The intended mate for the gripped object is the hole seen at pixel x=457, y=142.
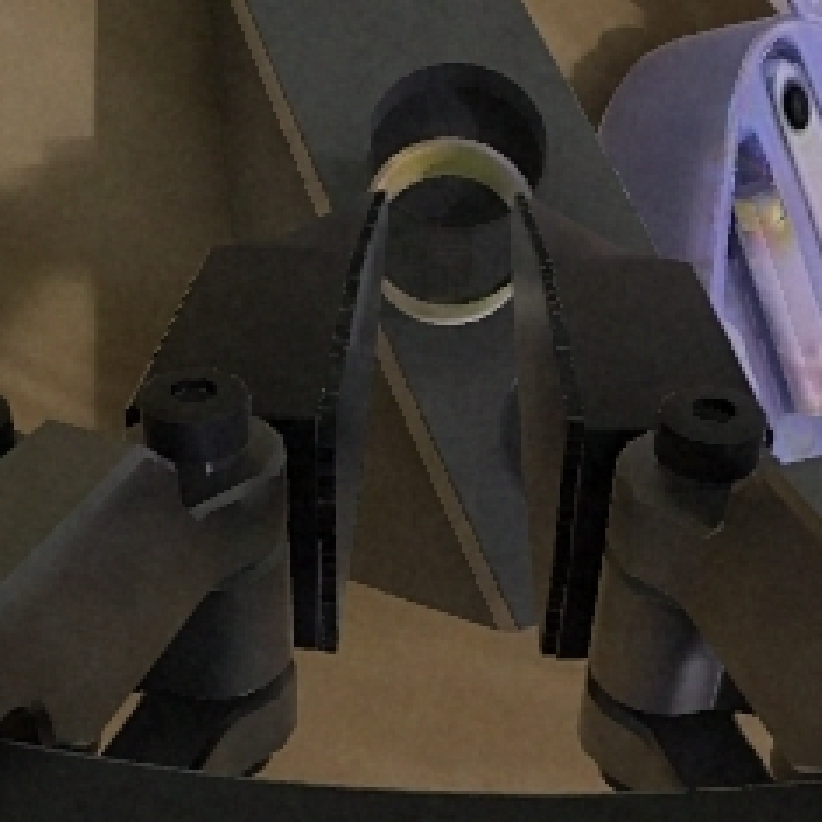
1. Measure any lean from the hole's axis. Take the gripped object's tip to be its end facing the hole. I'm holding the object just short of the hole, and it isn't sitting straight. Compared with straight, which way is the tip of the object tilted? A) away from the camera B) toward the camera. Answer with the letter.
A
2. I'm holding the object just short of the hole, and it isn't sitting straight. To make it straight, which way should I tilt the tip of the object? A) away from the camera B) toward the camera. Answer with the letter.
B
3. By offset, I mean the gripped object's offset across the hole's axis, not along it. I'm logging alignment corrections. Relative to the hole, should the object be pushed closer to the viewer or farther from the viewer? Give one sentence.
It should be pushed farther from the viewer.
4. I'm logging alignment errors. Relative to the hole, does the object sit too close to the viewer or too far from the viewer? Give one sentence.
It sits too close to the viewer.
